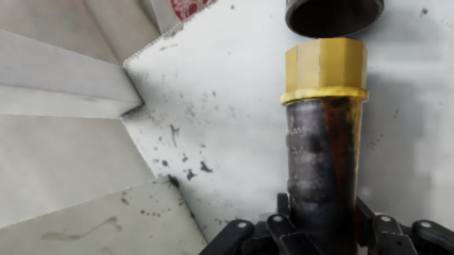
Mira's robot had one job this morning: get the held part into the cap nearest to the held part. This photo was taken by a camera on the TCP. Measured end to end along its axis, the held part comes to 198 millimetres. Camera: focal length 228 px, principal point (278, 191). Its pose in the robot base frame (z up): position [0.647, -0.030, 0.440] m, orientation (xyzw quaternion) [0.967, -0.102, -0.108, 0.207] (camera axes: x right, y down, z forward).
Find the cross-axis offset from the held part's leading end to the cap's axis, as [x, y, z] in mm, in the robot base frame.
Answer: [3.6, -0.9, -0.8]
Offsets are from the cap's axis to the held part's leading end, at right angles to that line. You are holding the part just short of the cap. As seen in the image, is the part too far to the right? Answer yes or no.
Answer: No
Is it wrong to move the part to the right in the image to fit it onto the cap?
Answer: No
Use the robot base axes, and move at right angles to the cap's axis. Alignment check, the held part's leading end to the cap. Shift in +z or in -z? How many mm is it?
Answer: 0.8 mm -z
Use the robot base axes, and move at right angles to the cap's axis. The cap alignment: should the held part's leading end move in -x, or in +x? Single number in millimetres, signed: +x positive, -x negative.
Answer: 3.6
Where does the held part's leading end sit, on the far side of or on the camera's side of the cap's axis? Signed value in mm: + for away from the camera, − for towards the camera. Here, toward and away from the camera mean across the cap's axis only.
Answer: -0.9
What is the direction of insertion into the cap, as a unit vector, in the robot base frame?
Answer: [0.20, 0.96, -0.21]
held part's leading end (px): (324, 54)
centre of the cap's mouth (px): (332, 19)
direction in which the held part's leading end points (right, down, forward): [-0.03, -0.97, -0.23]
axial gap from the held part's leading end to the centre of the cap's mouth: 17.6 mm
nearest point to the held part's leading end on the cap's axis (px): (330, 54)
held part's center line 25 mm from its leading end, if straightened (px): (322, 101)
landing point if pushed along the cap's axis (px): (325, 19)
